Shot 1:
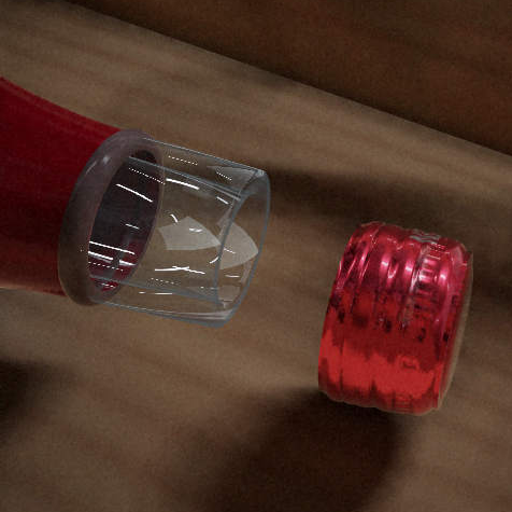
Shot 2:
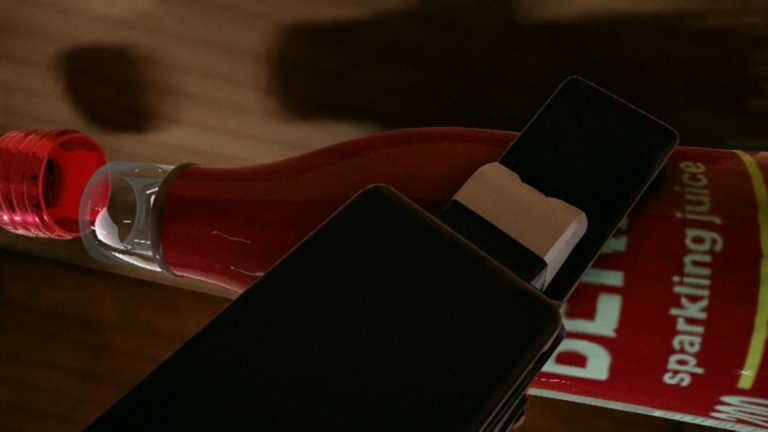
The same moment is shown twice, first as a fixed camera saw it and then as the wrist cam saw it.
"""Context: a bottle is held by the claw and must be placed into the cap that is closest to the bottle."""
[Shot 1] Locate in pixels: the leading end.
(240, 248)

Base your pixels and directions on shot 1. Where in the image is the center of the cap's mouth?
(344, 307)

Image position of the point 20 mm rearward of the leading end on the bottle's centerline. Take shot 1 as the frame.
(112, 216)

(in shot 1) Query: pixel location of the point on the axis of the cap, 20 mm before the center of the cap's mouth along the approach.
(220, 281)

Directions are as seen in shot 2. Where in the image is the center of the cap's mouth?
(77, 185)

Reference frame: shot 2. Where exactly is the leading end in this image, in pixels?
(114, 211)

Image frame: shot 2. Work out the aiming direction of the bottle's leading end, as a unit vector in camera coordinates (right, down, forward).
[-0.97, -0.11, 0.21]

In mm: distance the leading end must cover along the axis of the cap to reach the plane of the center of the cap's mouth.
16.0 mm

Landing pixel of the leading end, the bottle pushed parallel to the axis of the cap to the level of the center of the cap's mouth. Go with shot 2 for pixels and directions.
(56, 207)

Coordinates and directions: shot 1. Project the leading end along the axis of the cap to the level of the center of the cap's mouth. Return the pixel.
(344, 270)

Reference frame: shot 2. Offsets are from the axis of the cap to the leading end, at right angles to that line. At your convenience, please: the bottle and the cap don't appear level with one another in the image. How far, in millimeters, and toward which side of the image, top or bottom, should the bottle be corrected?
Toward the top, 6.0 mm

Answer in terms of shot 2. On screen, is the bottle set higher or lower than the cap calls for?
lower

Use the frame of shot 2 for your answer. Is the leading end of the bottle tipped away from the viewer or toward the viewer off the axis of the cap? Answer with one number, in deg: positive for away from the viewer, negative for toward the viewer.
+1

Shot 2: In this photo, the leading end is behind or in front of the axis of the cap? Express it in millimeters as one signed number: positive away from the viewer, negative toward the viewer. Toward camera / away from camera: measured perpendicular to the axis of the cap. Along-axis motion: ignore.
-7.0

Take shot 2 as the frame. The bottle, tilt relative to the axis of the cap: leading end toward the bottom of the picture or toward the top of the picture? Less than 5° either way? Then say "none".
none

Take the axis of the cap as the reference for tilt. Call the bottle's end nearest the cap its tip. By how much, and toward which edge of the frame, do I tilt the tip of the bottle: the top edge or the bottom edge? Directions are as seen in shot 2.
2° toward the bottom edge

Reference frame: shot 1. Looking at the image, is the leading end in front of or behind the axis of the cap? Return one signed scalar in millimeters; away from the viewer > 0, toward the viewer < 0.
-7.4

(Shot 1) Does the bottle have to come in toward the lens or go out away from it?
out
